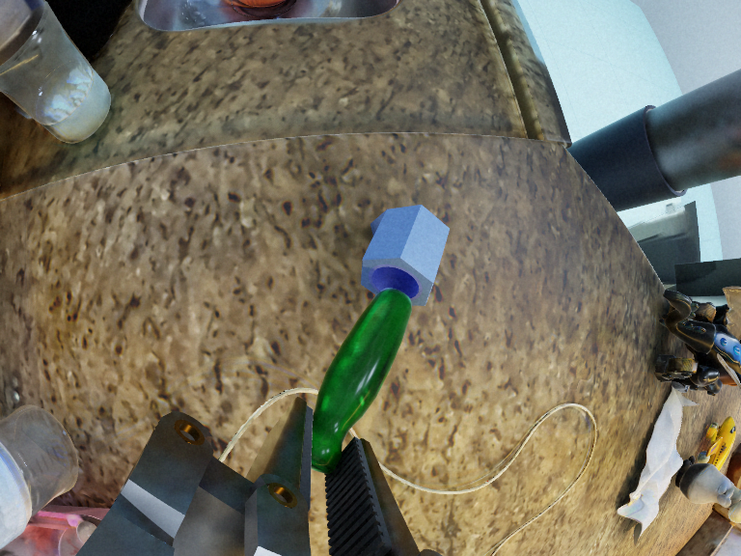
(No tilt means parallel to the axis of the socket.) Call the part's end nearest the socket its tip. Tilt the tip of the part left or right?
Left

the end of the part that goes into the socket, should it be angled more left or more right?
left

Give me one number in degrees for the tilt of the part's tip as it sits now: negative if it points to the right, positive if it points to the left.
-5°

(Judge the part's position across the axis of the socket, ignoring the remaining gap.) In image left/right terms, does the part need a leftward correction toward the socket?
Yes

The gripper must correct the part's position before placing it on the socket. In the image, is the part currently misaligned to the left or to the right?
To the right

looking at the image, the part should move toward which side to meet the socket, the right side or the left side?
the left side
